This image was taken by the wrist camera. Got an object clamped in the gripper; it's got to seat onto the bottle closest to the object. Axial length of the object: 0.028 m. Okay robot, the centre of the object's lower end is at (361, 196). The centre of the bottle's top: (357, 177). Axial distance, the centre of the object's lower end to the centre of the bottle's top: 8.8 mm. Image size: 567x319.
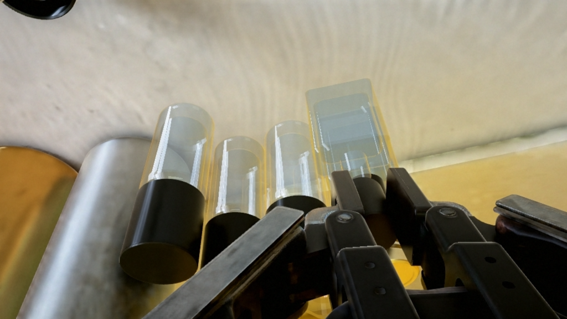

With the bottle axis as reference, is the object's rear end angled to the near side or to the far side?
Near side
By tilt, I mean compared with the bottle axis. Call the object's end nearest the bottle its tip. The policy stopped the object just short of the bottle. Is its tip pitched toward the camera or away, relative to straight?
Its tip is pitched away from the camera.
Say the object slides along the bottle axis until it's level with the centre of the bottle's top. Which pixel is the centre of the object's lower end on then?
(357, 181)
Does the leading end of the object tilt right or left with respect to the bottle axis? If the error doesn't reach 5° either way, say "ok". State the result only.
ok
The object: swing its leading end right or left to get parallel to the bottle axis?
Right
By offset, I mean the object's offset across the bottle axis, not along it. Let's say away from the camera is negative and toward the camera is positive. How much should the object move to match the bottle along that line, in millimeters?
+2.4 mm
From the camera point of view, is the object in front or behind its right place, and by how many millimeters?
Behind, 2.4 mm
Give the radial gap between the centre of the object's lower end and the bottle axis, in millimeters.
2.4 mm
